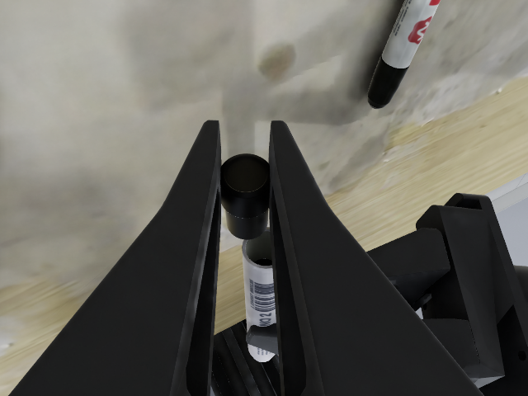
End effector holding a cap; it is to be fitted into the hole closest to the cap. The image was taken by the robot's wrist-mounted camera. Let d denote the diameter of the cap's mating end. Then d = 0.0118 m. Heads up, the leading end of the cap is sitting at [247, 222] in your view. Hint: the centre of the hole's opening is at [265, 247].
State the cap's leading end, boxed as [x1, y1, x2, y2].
[226, 204, 267, 240]

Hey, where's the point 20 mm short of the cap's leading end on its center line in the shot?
[246, 183]

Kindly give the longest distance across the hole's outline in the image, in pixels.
41 px

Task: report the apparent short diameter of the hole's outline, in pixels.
36 px

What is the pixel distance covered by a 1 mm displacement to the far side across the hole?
3.0

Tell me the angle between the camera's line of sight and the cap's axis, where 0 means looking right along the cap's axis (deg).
29 degrees

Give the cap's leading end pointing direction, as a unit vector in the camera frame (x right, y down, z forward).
[-0.02, 0.53, 0.84]

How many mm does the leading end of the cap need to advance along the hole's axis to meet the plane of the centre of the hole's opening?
8.5 mm

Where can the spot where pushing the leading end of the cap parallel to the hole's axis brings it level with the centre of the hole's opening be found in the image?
[247, 237]

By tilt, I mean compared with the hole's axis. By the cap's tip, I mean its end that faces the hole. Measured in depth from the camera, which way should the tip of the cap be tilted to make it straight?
Toward the camera

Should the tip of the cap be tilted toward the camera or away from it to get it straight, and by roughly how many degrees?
Toward the camera, 2°

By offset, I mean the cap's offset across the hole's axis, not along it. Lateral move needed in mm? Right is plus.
5.3 mm

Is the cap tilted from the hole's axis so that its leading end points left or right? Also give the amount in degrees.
0 degrees

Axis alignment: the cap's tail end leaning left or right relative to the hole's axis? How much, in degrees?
0 degrees

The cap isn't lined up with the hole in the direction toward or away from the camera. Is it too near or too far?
Too far

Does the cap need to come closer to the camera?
Yes.

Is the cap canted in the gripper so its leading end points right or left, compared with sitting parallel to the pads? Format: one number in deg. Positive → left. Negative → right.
-1

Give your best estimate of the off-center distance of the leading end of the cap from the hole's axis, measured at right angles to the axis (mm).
6.3 mm
